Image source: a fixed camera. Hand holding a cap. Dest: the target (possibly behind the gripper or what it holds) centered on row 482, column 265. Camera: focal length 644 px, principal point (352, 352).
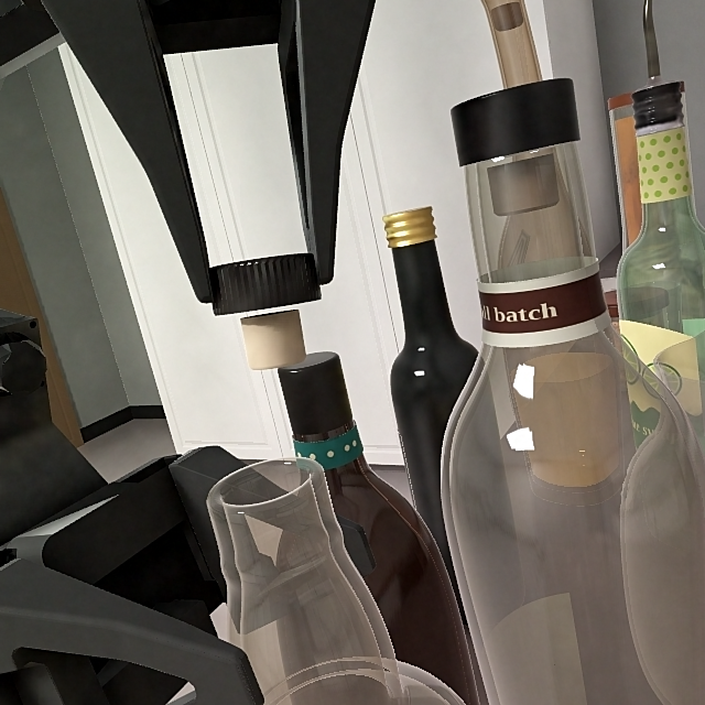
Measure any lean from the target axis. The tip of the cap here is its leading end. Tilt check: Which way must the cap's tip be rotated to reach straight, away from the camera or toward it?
The tip must be rotated 6° away from the camera.
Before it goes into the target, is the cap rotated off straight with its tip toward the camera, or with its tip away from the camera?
It's rotated with its tip toward the camera.
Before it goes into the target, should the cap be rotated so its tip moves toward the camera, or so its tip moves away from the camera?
It should be rotated so its tip moves away from the camera.
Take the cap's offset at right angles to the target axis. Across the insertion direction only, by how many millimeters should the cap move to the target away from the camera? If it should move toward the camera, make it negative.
-12 mm
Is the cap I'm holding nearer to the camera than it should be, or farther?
It's farther than it should be.
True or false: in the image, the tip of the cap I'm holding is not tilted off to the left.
False
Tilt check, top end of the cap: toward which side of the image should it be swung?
Left
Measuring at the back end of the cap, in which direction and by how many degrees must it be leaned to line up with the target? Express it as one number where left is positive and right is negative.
+5°
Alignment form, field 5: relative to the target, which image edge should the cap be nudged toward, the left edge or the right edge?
Left edge
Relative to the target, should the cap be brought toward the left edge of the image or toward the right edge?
It should be brought toward the left edge.
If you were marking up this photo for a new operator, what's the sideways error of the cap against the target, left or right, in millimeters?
Right, 11 mm
